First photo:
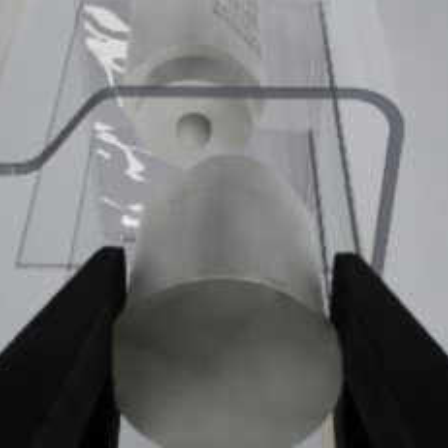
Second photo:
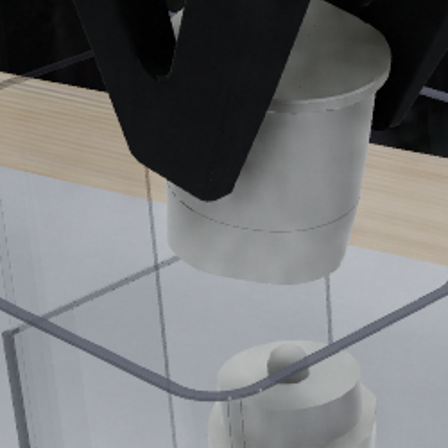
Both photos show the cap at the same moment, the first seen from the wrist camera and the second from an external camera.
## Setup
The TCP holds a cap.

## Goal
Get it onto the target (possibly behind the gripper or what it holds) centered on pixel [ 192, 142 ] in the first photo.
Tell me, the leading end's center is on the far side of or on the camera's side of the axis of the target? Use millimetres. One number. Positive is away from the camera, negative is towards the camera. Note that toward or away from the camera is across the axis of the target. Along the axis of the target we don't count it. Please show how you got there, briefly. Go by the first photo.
The first photo: leading end at (225, 229), target at (192, 142)
The second photo: leading end at (259, 231), target at (287, 348)
Let g be the gap along the axis, d the offset away from the first photo's camera, and s the offset to the right in the first photo
s ≈ 5.3 mm
In the first photo it looks 11.6 mm out along the axis: 0.69 g + 0.73 d - 0.02 s = 11.6
In the second photo it looks -2.4 mm across the axis (right is positive): -0.65 d - 0.76 s = -2.4
Solving: g = 19.6 mm, d = -2.5 mm
Answer: -2.5
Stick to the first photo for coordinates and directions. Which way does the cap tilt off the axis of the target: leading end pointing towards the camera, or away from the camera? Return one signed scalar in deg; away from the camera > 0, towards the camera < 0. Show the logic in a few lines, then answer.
If it were straight, the cap would be seen about 49° from end-on
It's seen about 37° from end-on
Its tail end leans 49 - 37 = 12° towards the camera, so its leading end points away from the camera
Answer: 12
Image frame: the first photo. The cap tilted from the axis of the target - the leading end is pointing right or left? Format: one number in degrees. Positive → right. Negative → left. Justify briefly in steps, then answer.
Leading end at (225, 229)
20 mm back along its center line: (224, 334)
If it were straight, that would be at (225, 359)
The difference has a component of 1.8 px left
At about 8.42 px/mm, that's 1.8 / 8.42 = 0.2 mm
Its tail end leans asin(0.2 / 20) = 1° that way, so its leading end points right
Answer: 1
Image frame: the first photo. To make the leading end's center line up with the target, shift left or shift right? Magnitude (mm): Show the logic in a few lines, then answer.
Leading end at (225, 229), target at (192, 142)
Gap along the axis ≈ 19.6 mm
Pushed straight on, it lands at (226, 132)
Its miss has a component of 33.7 px right
Scale that way ≈ 6.38 px/mm
Offset = 33.7 / 6.38 = 5.3 mm
Answer: Left, 5.3 mm
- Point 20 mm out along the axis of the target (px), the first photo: (187, 242)
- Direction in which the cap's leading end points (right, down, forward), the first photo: [0.04, -0.36, 0.93]
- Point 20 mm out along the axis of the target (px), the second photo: (277, 209)
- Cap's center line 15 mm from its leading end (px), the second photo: (269, 126)
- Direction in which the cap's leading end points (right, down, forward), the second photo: [-0.09, 0.79, 0.61]
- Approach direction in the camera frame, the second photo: [0.06, 0.87, 0.48]
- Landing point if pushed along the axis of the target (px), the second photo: (269, 368)
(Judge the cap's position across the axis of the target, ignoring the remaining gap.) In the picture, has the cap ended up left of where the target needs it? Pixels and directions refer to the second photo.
Yes
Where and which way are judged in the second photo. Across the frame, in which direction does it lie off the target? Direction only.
left
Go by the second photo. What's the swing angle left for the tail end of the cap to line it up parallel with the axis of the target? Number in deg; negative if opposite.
8
